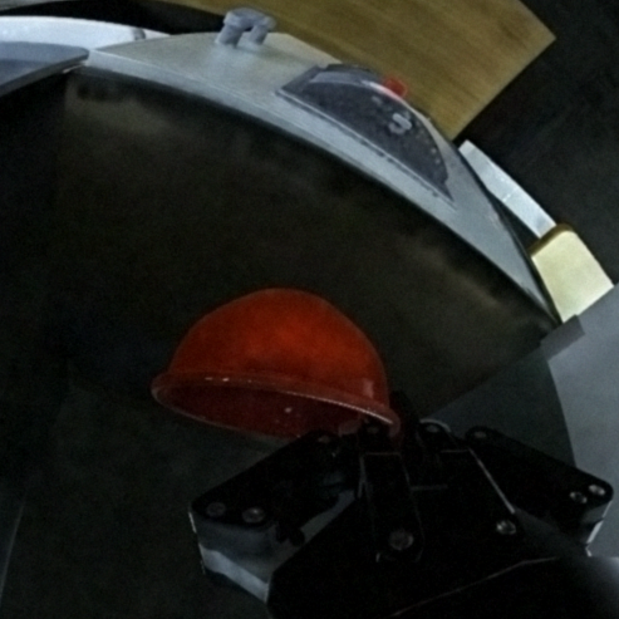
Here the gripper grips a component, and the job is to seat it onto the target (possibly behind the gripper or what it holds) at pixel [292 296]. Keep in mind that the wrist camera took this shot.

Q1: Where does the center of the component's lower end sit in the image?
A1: [291, 313]
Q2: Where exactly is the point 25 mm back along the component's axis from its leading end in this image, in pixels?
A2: [282, 361]
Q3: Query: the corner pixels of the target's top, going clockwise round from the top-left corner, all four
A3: [68, 68], [562, 331], [405, 429], [58, 297]
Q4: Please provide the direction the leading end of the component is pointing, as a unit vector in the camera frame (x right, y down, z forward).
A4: [0.13, -0.96, 0.26]
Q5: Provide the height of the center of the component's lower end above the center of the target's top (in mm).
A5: 15
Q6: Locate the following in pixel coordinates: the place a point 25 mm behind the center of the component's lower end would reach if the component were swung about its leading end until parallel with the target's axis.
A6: [283, 353]
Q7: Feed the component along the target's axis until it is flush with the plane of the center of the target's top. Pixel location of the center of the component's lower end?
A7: [295, 294]
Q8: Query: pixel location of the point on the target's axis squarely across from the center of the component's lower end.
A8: [287, 316]
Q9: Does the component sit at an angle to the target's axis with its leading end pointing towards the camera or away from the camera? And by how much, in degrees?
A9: 18° towards
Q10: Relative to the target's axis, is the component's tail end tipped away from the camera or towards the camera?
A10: Away
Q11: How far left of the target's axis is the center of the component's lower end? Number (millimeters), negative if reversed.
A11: -1
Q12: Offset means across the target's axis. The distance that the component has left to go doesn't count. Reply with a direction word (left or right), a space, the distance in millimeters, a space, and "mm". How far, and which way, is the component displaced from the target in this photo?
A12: right 1 mm
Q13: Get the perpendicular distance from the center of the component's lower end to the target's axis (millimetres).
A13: 2
